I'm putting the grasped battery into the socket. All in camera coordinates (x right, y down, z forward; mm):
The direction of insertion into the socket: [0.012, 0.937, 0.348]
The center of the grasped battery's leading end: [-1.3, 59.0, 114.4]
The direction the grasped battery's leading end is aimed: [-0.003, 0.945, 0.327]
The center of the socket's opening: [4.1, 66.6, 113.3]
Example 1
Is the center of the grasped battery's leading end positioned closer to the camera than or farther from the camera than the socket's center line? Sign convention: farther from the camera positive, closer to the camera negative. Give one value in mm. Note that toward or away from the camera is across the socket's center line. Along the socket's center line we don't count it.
+3.6

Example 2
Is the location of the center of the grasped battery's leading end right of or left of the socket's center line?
Left

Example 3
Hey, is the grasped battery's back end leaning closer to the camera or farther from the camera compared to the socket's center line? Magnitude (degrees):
Farther, 1°

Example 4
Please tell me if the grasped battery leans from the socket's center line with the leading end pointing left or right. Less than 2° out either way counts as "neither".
neither
